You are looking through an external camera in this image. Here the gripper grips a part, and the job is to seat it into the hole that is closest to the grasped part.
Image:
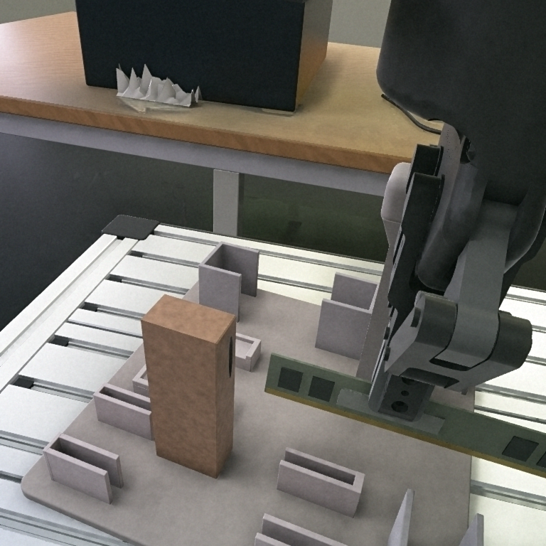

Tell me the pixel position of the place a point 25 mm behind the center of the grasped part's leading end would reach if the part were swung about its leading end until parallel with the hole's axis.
[320, 389]

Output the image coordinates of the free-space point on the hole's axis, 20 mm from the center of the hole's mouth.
[271, 370]

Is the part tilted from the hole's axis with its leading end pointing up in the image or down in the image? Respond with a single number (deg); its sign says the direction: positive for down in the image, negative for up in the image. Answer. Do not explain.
1

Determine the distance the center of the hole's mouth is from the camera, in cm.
23.0 cm

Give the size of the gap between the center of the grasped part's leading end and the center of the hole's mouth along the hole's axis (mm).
18

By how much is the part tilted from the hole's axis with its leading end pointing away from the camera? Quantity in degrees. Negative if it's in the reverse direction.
-6

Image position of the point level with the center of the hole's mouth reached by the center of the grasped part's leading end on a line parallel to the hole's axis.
[231, 361]

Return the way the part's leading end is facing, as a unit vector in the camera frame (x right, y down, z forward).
[-0.96, -0.26, 0.14]

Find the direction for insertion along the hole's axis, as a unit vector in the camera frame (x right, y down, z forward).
[-0.93, -0.25, 0.25]

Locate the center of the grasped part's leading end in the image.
[267, 372]

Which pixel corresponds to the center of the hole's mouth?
[230, 357]
